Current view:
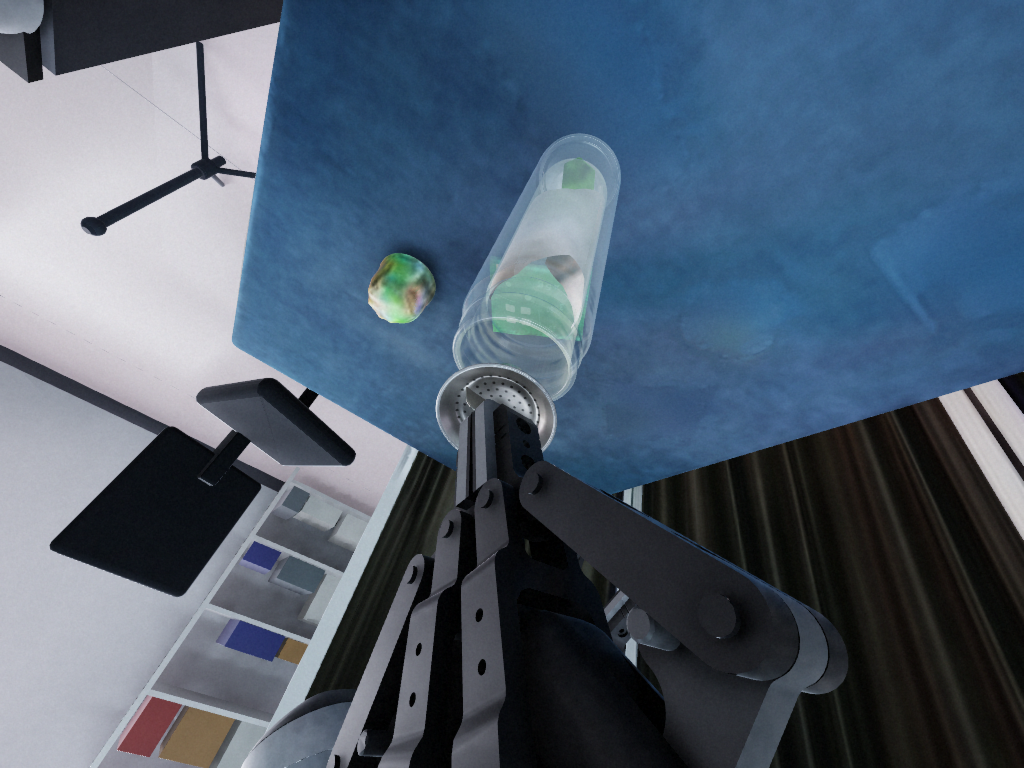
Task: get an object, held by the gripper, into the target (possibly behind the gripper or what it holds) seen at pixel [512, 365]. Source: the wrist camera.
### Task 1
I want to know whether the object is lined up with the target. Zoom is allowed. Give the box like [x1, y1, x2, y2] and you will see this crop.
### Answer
[440, 260, 640, 460]
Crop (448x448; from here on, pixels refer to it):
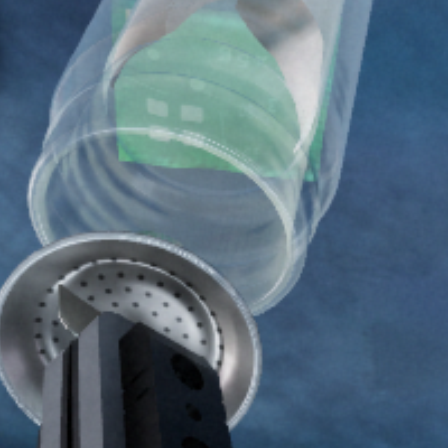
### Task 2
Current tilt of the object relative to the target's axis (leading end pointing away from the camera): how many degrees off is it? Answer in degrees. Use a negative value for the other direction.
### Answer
19.5
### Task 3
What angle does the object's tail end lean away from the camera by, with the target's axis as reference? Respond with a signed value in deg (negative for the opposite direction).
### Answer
-19.5
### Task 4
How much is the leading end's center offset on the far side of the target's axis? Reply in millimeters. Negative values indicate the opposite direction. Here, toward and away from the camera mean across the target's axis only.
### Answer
5
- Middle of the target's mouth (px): (161, 237)
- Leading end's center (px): (149, 277)
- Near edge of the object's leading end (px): (164, 231)
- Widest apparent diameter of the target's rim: 254 px
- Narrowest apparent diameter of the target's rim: 170 px
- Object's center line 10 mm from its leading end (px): (140, 303)
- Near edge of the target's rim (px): (193, 146)
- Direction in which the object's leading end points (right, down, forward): [0.15, -0.49, 0.86]
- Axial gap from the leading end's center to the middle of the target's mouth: 6 mm
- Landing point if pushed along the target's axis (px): (157, 254)
